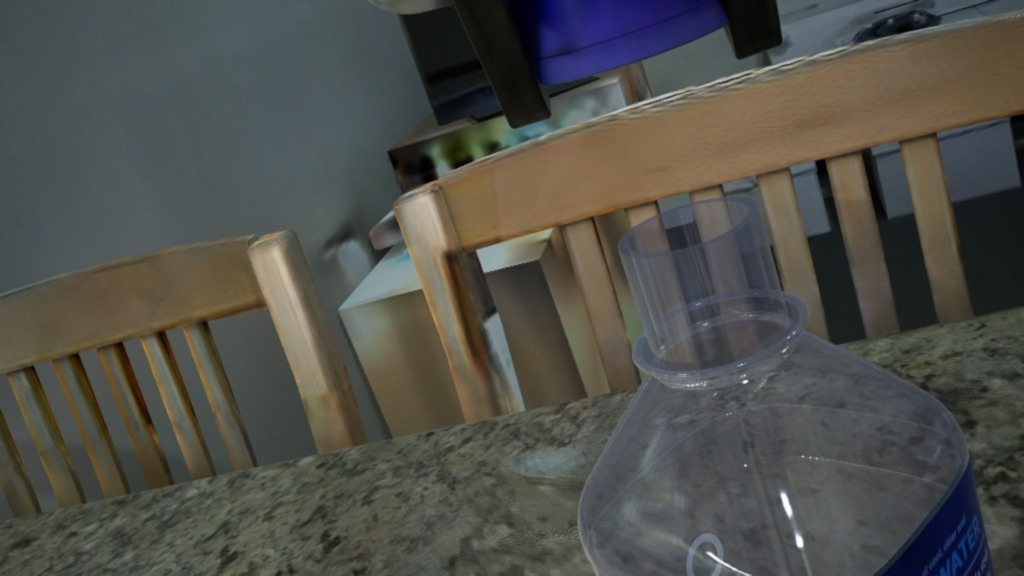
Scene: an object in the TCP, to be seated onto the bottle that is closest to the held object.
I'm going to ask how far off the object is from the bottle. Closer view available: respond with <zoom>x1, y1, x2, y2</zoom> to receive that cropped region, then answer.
<zoom>470, 0, 930, 460</zoom>
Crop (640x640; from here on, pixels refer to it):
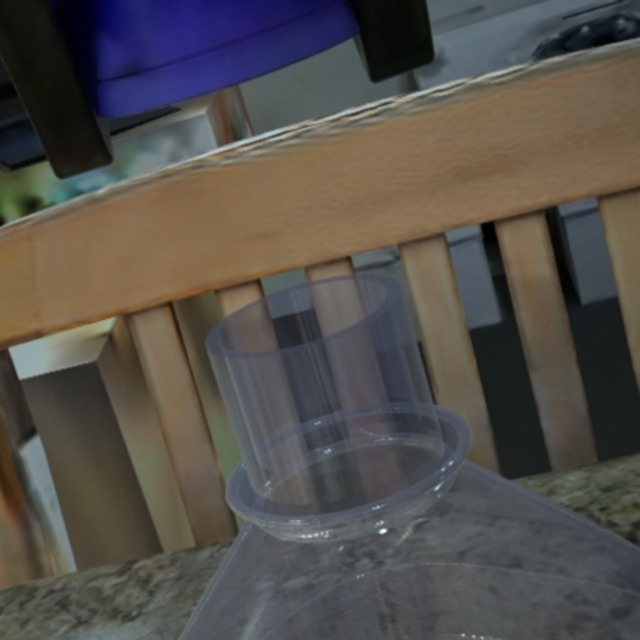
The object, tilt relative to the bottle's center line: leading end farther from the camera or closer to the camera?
Closer
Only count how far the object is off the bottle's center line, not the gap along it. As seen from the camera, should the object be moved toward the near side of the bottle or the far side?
far
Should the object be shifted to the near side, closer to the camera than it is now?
No
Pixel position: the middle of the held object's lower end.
[229, 70]
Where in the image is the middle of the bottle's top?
[301, 314]
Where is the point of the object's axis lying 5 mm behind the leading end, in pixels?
[216, 27]
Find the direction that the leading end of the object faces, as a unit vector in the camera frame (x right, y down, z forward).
[0.32, 0.90, 0.28]
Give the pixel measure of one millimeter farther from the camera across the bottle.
2.5
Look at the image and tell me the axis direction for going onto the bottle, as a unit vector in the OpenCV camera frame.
[0.33, 0.89, 0.32]
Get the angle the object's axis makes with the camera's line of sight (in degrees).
84.0
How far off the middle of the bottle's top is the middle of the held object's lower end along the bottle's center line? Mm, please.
33 mm
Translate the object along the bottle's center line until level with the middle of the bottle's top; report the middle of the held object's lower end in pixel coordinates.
[309, 338]
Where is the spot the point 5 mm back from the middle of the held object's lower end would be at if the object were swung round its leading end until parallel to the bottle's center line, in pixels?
[216, 27]
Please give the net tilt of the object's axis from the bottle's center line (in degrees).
2.3
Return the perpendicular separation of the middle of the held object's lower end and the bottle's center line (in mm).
9
